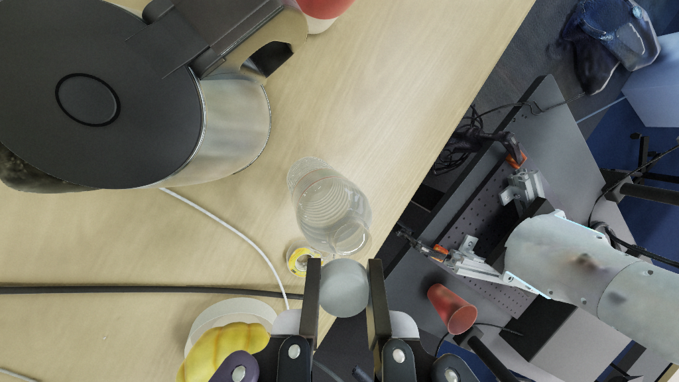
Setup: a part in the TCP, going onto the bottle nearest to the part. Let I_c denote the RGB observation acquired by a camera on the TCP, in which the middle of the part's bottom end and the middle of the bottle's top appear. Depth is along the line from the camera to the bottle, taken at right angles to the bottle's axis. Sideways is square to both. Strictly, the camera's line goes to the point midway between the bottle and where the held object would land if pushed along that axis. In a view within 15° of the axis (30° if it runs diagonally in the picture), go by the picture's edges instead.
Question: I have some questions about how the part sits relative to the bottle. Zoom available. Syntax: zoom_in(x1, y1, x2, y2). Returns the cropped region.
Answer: zoom_in(240, 200, 380, 340)
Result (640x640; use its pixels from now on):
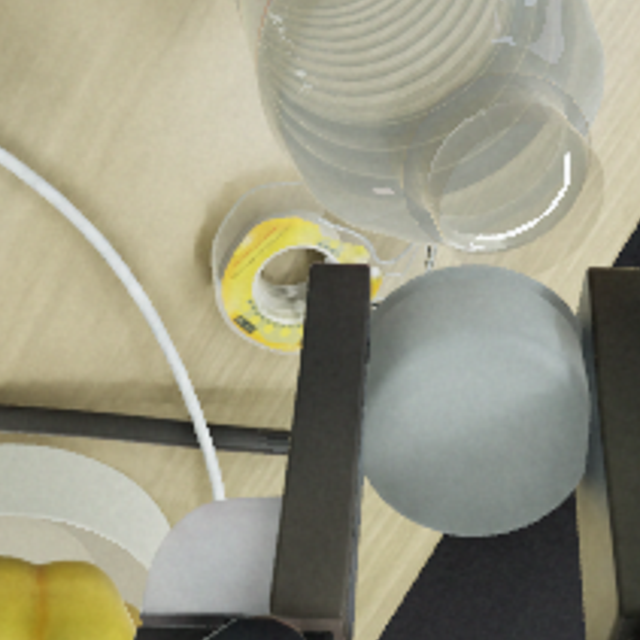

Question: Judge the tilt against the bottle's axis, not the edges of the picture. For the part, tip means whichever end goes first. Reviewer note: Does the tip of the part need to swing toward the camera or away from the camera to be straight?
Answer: The tip needs to swing 9° toward the camera.

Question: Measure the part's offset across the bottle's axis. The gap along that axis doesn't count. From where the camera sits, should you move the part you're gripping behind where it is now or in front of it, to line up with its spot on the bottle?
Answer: In front

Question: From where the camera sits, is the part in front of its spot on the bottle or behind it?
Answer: behind

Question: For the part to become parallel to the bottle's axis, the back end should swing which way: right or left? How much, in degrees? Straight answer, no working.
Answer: Right, 13°

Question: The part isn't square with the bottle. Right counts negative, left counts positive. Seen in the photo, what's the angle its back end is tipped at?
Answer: 13°

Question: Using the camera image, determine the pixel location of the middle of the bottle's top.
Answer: x=507, y=178

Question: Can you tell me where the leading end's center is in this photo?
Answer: x=471, y=370

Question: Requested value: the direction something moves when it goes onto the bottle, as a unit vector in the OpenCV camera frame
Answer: [-0.28, -0.29, 0.92]

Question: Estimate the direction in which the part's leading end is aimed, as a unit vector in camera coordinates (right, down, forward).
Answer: [-0.01, -0.25, 0.97]

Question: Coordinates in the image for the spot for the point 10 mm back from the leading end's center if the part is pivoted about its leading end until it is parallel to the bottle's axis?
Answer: x=498, y=428

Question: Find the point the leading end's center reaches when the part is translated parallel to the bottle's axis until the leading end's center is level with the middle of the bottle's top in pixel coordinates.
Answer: x=413, y=240
